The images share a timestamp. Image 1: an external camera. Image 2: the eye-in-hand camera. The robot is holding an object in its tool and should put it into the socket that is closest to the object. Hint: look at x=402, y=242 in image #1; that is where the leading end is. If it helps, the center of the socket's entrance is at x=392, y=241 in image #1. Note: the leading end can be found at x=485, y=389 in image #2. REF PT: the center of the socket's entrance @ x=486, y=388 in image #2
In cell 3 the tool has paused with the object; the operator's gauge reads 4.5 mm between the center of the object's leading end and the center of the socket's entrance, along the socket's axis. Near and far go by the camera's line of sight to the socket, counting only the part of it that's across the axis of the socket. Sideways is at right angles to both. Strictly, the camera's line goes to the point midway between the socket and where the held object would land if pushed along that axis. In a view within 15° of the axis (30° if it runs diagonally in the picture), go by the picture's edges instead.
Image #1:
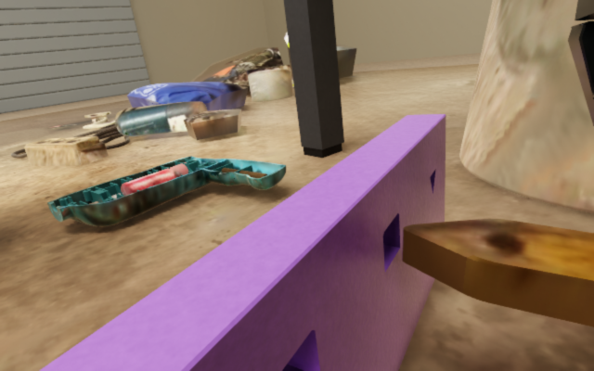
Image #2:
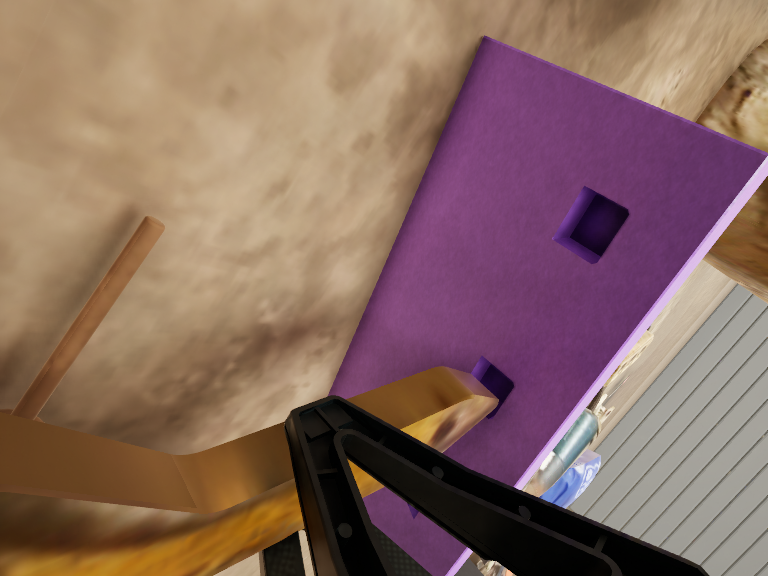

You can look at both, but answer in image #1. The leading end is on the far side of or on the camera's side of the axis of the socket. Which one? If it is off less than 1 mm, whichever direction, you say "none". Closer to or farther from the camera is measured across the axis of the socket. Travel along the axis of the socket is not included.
camera's side
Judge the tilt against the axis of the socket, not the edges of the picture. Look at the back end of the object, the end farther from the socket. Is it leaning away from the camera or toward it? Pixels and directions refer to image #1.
Away
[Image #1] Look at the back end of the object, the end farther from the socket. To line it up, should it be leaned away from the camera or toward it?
Toward it
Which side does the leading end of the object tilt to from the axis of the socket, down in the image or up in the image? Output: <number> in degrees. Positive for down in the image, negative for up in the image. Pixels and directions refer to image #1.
-1.3
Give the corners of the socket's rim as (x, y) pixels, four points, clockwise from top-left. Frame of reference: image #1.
x=399, y=211, x=400, y=247, x=384, y=272, x=382, y=233
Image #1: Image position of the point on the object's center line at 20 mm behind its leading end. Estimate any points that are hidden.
x=464, y=254
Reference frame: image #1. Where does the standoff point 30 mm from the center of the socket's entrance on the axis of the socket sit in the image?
x=484, y=255
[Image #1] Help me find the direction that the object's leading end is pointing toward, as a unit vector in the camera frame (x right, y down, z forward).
[-0.89, -0.11, 0.45]
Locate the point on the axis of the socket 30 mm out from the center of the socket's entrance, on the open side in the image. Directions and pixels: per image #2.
x=437, y=413
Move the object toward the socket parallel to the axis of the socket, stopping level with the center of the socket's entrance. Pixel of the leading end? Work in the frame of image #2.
x=492, y=386
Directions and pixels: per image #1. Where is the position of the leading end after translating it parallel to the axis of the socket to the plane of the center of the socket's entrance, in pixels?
x=390, y=240
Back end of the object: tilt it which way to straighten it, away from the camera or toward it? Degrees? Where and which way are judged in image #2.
Toward the camera, 5.1°
